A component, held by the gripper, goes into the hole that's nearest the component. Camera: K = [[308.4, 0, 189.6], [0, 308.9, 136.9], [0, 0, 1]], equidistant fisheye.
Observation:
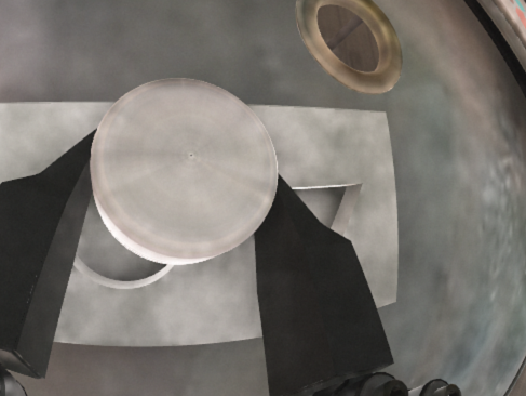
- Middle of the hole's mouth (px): [121, 224]
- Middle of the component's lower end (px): [176, 182]
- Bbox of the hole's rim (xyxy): [57, 158, 187, 288]
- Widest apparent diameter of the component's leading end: 161 px
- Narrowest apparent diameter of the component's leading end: 151 px
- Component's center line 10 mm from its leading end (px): [183, 169]
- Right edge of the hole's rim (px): [188, 225]
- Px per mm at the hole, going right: 3.0
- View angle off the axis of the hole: 6 degrees
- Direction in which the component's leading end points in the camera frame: [-0.21, 0.43, 0.88]
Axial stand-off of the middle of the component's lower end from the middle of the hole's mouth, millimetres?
Can't tell exactly from nearly end-on: roughly 19 to 30 mm. A side view would settle it.
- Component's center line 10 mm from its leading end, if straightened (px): [179, 178]
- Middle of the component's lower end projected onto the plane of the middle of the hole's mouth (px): [170, 187]
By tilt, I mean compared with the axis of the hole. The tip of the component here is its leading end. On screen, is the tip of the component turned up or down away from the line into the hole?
down
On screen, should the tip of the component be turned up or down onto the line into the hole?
up
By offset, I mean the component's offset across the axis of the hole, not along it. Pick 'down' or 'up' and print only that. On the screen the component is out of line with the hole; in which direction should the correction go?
down
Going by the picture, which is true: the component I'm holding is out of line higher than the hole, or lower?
higher
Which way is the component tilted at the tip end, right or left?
Left
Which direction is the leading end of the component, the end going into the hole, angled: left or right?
left
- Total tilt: 13 degrees
